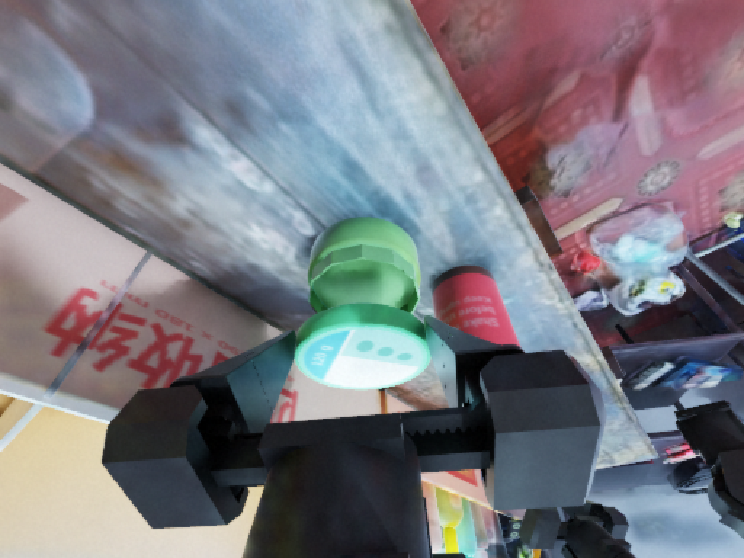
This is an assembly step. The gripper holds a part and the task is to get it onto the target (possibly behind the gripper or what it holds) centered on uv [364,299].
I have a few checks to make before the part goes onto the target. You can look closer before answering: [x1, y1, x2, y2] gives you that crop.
[290, 220, 480, 410]
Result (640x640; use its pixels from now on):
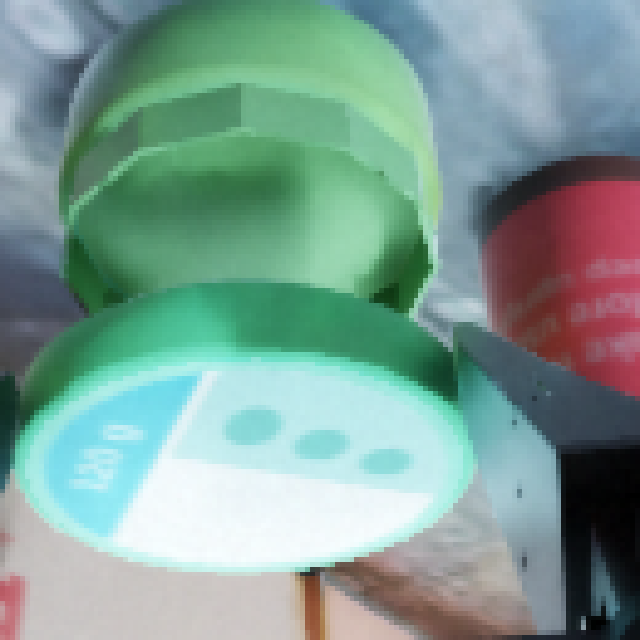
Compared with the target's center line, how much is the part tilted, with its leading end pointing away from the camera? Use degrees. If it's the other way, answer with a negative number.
-3
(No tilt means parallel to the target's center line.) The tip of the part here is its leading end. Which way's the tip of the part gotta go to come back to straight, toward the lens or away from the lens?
Away
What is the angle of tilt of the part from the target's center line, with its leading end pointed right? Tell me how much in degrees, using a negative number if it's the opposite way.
-1
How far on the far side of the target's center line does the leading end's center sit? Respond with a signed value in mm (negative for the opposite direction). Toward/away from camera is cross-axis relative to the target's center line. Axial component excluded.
8.2
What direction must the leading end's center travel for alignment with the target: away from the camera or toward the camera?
toward
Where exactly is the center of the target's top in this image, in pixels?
(249, 270)
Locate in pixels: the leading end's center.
(245, 408)
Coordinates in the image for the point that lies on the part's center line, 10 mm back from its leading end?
(245, 453)
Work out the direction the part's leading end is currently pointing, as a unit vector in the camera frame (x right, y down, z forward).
[-0.02, -0.74, 0.67]
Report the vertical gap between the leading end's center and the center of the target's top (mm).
30.0 mm
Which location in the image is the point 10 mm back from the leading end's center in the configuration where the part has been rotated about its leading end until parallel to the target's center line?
(244, 451)
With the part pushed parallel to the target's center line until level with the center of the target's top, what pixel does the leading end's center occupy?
(246, 295)
